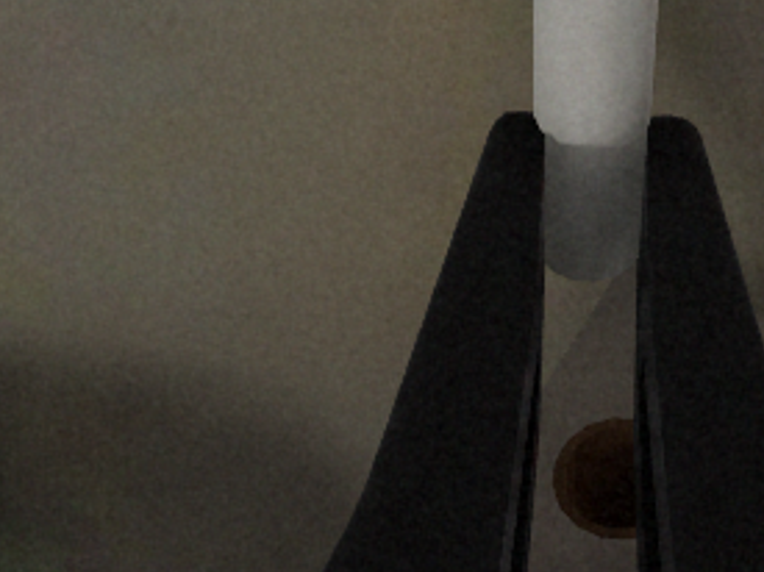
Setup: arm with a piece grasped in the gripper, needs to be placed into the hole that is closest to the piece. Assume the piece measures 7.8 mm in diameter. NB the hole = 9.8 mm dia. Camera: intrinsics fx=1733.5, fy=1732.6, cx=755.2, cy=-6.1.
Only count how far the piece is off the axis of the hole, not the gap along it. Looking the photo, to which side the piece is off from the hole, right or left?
Left
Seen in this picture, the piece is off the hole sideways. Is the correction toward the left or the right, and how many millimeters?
Toward the right, 3.0 mm
